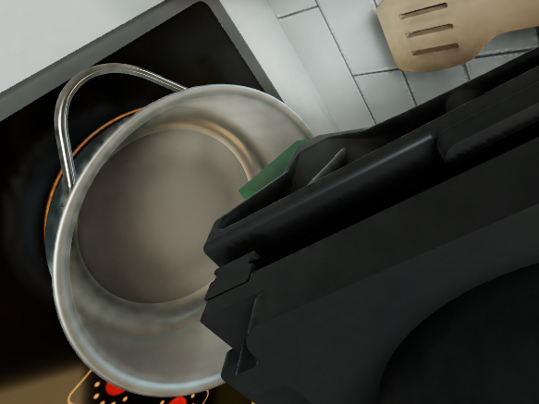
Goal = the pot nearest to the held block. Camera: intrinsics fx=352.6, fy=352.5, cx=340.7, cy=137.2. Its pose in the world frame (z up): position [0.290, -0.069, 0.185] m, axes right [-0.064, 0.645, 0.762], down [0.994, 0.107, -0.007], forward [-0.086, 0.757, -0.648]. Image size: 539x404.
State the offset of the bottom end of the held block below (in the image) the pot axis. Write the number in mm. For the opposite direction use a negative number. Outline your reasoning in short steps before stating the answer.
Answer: Leading end at (284, 186), pot at (237, 230)
Gap along the axis ≈ 3.4 mm
Pushed straight in, it lands at (279, 186)
Its miss has a component of 51.5 px toward the top of the picture
Scale that way ≈ 2.32 px/mm
Offset = 51.5 / 2.32 = 22.2 mm
Answer: -22.2

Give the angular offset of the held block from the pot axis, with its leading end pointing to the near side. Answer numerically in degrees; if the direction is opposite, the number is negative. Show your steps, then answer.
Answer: If it were straight, the held block would be seen about 41° from end-on
It's seen about 34° from end-on
Its rear end leans 41 - 34 = 7° to the near side, so its leading end points to the far side
Answer: -7

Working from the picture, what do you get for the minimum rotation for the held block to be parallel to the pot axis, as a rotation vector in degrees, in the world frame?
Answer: [-6, 3, 0]

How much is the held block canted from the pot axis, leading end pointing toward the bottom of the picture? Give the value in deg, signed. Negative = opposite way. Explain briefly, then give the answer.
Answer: Leading end at (284, 186)
10 mm back along its center line: (297, 187)
If it were straight, that would be at (299, 188)
The difference has a component of 0.9 px toward the top of the picture
At about 2.28 px/mm, that's 0.9 / 2.28 = 0.4 mm
Its rear end leans asin(0.4 / 10) = 2° that way, so its leading end points toward the bottom of the picture
Answer: 2

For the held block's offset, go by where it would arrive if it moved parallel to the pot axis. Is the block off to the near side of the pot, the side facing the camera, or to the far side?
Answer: far

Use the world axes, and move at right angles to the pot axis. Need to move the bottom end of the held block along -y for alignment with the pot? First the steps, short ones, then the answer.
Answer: Move toward the bottom of the picture ≈ 22.2 mm, along [0.98, -0.20, 0.00]
Move to the far side ≈ -16.7 mm, along [0.20, 0.98, 0.00]
y: 22.2 × -0.2 + -16.7 × 0.98 = -20.8 mm
Answer: Yes

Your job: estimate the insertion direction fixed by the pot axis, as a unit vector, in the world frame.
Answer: [0.00, 0.00, -1.00]
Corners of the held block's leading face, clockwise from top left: (238, 190), (296, 140), (322, 184), (270, 237)
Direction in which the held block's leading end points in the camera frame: [-0.69, 0.08, 0.72]
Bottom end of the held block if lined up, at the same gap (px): (242, 232)
